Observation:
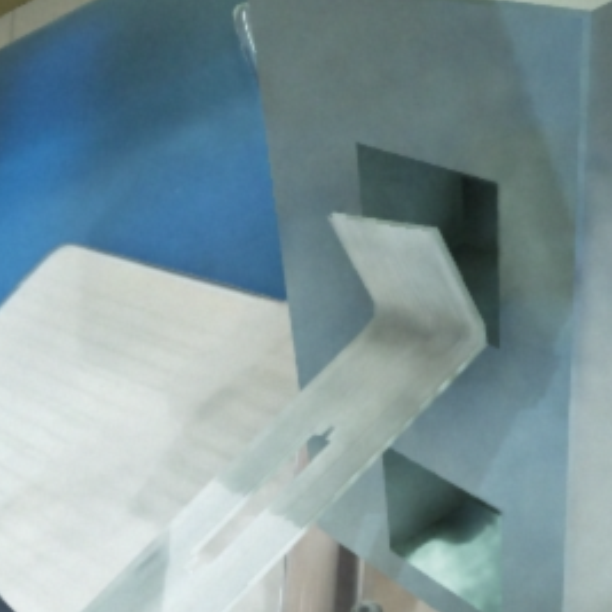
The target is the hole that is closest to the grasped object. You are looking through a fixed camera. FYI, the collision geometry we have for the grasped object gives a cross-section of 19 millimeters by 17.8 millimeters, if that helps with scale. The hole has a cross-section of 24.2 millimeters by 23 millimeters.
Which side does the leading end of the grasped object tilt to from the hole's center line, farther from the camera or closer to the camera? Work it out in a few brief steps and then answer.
If it were straight, the grasped object would be seen about 54° from end-on
It's seen about 63° from end-on
Its back end leans 63 - 54 = 9° farther from the camera, so its leading end points closer to the camera
Answer: closer

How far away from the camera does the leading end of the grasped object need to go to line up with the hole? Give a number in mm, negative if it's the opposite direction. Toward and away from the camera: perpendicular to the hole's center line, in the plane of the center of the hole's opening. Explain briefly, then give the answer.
Leading end at (409, 274), hole at (426, 243)
Gap along the axis ≈ 7.5 mm
Pushed straight in, it lands at (453, 250)
Its miss has a component of 20.6 px closer to the camera
Scale that way ≈ 5.08 px/mm
Offset = 20.6 / 5.08 = 4.1 mm
Answer: +4.1

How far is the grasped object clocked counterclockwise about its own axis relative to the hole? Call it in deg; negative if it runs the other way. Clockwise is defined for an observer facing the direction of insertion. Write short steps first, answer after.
Across its leading end, its midline runs from (380, 219) to (436, 325)
Matched to the hole, that would run from (389, 221) to (428, 323)
So it's rolled about 9° counterclockwise
Answer: +9

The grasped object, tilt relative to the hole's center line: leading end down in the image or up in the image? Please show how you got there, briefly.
Leading end at (409, 274)
50 mm back along its center line: (129, 553)
If it were straight, that would be at (74, 453)
The difference has a component of 118.1 px down in the image
At about 8.67 px/mm, that's 118.1 / 8.67 = 13.6 mm
Its back end leans asin(13.6 / 50) = 16° that way, so its leading end points up in the image
Answer: up

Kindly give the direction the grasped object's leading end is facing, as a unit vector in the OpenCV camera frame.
[0.71, -0.69, 0.16]

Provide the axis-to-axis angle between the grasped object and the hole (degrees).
18°
